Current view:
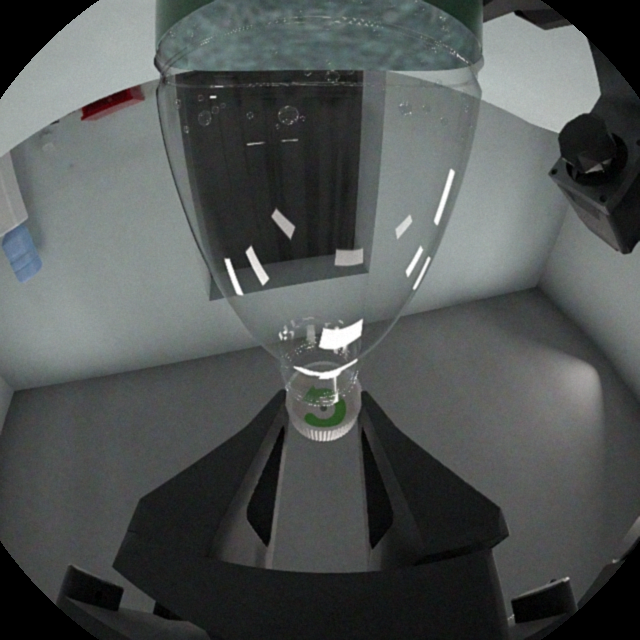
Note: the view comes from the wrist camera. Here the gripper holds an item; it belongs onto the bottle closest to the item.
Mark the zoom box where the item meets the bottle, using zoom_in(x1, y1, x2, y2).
zoom_in(250, 320, 390, 460)
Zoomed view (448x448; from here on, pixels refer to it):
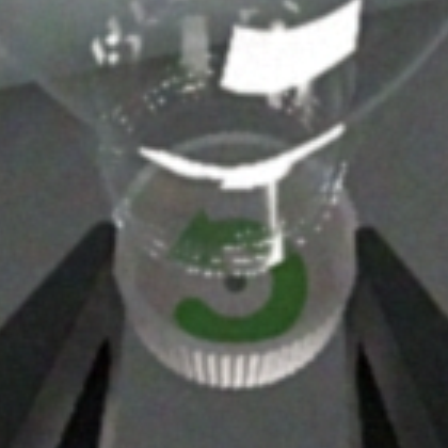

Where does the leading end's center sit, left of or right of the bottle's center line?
Right

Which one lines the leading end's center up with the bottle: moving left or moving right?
Left

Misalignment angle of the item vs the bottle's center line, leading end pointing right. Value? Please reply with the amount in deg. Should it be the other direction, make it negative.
-0.6

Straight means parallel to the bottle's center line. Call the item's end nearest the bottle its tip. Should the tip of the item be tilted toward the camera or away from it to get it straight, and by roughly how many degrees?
Away from the camera, 6.5°

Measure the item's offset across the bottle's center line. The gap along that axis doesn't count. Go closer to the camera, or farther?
Farther.

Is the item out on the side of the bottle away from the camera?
No
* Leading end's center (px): (235, 237)
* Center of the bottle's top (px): (220, 180)
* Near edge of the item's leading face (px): (234, 358)
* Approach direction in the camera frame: [0.00, -0.73, -0.68]
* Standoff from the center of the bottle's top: 4.7 mm
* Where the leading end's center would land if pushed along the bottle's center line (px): (235, 217)
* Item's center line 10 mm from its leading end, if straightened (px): (234, 276)
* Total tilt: 6.6°
